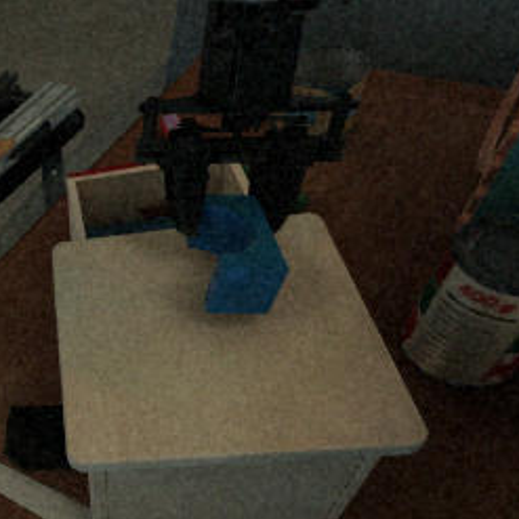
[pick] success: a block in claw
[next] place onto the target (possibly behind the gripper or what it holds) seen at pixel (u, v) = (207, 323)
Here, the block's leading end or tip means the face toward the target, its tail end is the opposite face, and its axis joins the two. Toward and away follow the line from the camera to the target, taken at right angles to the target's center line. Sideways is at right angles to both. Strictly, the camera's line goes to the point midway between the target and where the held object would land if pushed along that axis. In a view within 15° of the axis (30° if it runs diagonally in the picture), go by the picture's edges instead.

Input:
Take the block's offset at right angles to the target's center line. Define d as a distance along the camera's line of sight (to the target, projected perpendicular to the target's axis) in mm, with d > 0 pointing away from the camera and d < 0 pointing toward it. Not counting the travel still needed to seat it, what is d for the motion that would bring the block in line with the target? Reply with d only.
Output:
-24.9

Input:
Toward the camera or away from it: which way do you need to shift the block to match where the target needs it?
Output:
Toward

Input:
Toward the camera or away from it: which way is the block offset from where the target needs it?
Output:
Away

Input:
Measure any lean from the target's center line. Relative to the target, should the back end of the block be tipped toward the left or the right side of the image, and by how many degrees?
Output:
Toward the left side, 8 degrees

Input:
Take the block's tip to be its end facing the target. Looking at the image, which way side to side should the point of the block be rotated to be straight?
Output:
Right

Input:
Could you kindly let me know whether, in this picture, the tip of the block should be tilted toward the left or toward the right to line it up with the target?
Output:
The tip should be tilted toward the right.

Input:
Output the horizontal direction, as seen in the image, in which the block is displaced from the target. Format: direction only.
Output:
right

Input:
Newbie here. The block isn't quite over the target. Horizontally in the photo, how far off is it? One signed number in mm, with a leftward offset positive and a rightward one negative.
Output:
-3.3 mm

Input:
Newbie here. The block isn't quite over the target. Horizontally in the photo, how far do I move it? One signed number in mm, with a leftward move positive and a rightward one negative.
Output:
+3.3 mm

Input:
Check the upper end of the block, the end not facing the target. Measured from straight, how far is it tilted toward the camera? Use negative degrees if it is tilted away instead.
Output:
-7°

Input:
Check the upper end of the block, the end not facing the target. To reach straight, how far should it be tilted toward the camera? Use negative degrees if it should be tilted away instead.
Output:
7°
